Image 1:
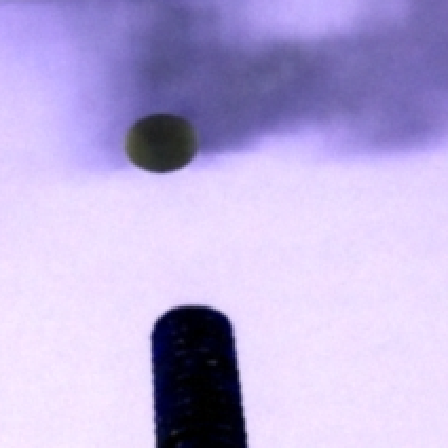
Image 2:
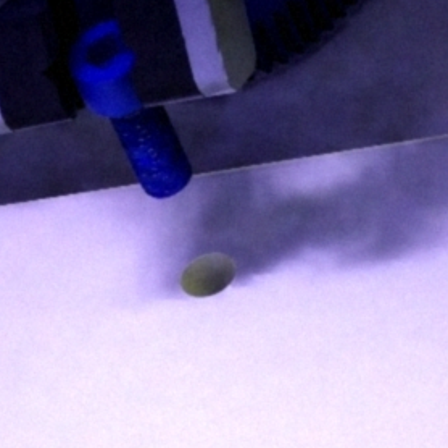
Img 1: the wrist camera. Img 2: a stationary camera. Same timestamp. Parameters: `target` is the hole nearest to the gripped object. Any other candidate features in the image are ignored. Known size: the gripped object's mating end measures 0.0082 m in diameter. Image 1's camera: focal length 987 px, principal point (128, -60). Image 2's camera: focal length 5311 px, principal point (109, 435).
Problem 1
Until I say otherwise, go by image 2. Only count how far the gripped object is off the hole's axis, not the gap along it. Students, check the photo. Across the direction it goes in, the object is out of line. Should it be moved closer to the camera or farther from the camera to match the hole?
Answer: Farther
